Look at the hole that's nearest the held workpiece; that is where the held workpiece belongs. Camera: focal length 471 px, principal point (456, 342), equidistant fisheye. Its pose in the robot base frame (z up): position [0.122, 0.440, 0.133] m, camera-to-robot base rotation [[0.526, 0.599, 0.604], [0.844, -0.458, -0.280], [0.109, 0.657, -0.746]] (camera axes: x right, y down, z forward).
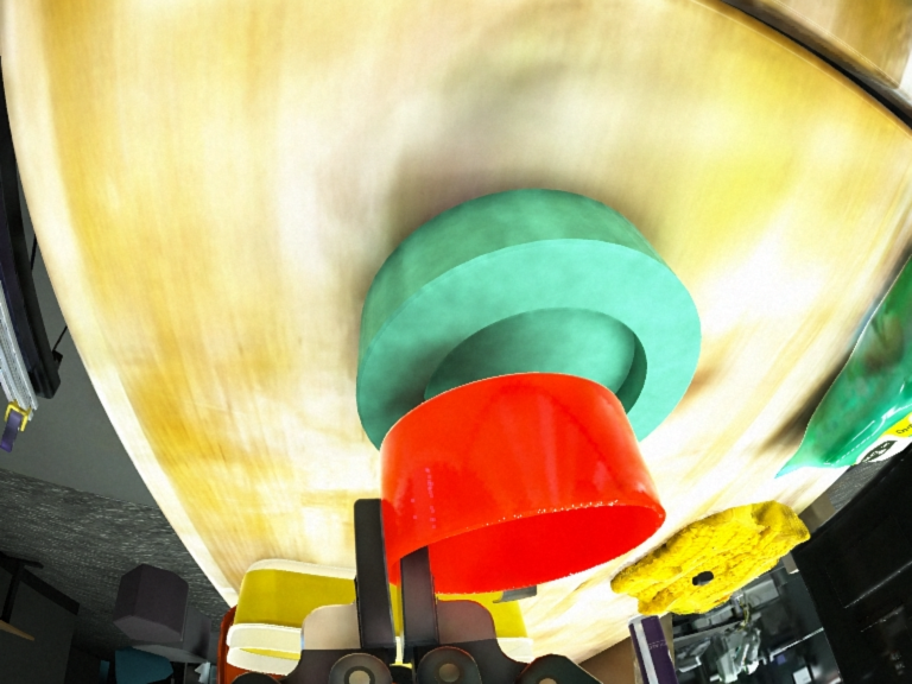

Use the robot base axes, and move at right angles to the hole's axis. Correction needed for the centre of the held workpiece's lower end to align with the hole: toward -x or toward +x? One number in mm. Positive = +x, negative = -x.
14.4
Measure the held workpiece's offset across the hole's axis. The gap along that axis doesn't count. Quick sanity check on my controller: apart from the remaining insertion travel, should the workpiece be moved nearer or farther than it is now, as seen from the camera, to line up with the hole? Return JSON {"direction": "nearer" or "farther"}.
{"direction": "farther"}
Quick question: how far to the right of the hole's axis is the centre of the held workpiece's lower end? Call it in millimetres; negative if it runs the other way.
-14.3
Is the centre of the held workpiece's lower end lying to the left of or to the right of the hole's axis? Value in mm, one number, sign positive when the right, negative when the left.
-14.3
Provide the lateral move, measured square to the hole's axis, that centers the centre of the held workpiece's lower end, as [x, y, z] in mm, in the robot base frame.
[14.4, 10.6, 0.0]
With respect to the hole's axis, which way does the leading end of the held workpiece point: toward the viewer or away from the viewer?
Toward
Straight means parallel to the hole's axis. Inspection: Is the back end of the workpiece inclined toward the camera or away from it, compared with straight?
The back end is inclined 7° away from the camera.
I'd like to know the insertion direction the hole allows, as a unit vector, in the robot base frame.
[0.00, 0.00, -1.00]
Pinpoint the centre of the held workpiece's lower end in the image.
(503, 446)
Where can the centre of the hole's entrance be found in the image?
(539, 399)
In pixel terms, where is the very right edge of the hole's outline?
(647, 368)
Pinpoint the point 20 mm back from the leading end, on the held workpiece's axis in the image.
(517, 509)
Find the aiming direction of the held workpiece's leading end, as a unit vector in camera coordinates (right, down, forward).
[-0.13, -0.74, 0.66]
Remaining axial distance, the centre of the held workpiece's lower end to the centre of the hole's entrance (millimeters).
21.8 mm
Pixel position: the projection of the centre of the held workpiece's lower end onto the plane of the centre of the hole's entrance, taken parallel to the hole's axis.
(491, 391)
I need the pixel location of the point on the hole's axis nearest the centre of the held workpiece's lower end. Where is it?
(555, 452)
